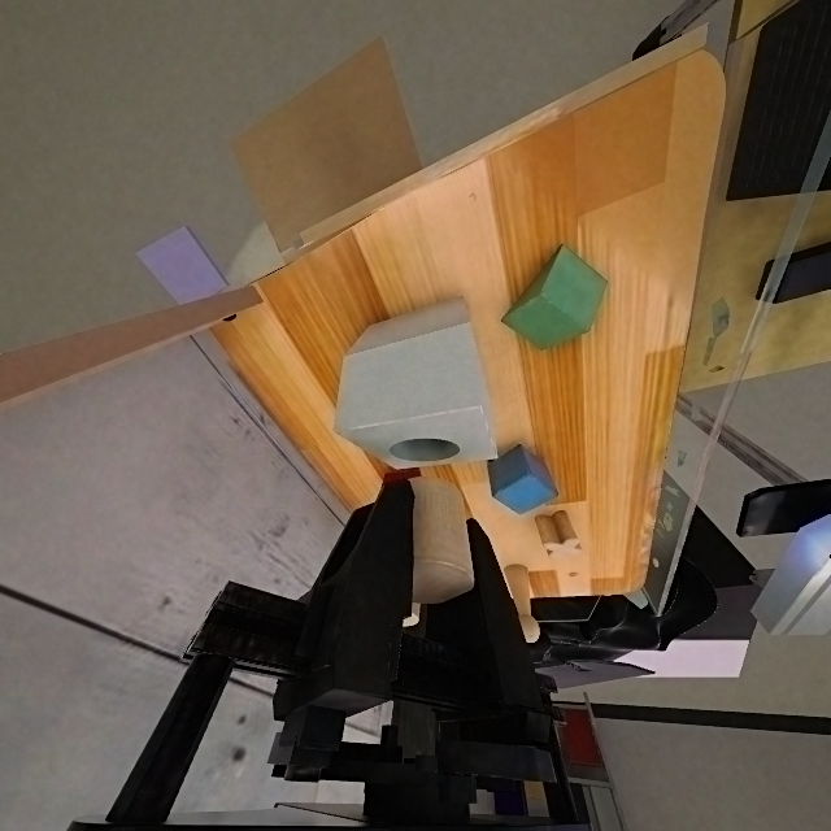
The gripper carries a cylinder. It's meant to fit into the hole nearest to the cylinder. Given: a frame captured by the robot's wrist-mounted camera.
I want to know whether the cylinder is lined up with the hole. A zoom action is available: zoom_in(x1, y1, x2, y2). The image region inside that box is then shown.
zoom_in(290, 370, 540, 620)
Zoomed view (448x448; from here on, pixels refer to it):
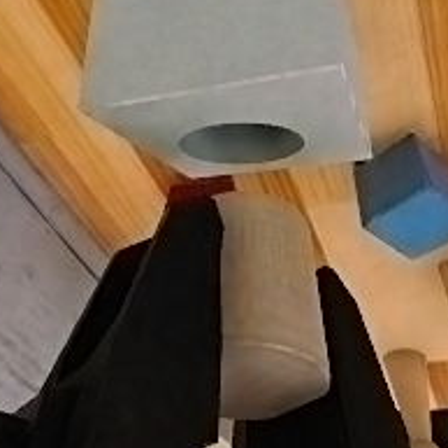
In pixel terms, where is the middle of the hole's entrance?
[241, 146]
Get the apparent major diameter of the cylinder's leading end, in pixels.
133 px
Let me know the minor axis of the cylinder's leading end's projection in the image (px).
84 px
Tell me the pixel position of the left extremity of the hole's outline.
[179, 147]
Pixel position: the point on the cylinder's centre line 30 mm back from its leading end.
[243, 386]
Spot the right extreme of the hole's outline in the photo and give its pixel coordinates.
[304, 145]
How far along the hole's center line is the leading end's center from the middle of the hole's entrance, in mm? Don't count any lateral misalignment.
20.2 mm
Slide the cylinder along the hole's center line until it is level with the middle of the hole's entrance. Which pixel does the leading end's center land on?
[241, 146]
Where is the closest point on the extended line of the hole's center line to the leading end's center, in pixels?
[243, 234]
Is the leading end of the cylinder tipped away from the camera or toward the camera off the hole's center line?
away
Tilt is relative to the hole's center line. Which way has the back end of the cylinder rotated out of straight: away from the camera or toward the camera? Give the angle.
Toward the camera, 28°
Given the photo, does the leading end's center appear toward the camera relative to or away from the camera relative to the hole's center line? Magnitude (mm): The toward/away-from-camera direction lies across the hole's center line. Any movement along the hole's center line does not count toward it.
away, 0.2 mm
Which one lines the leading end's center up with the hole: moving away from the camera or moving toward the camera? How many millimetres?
toward, 0.2 mm
